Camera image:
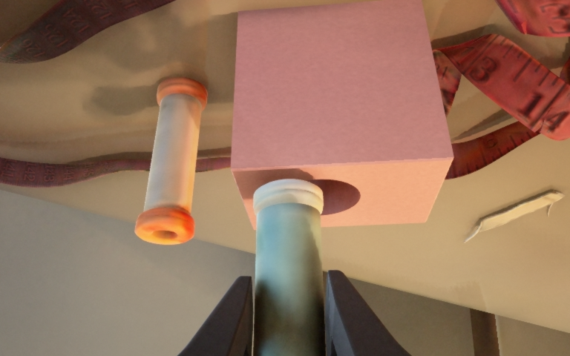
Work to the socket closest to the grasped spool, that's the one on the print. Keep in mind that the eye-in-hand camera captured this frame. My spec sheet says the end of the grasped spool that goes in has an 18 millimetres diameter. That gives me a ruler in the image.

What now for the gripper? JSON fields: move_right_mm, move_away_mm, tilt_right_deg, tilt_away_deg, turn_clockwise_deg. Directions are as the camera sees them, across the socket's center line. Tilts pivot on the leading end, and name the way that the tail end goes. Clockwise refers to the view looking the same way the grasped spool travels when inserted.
{"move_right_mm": 8.2, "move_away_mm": 9.8, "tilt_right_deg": 0, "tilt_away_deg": 0, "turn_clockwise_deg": 0}

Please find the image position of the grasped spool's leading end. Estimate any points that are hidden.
(288, 192)

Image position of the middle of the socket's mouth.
(318, 198)

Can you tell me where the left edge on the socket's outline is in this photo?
(277, 200)

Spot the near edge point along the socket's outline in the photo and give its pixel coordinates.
(319, 179)

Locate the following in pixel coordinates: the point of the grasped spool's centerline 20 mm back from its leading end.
(288, 266)

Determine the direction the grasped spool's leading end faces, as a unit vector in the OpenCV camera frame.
[0.00, -0.88, 0.47]

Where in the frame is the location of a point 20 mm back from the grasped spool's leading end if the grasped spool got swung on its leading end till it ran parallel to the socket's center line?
(289, 266)

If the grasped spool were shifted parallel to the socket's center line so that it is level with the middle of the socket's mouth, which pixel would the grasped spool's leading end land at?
(288, 183)
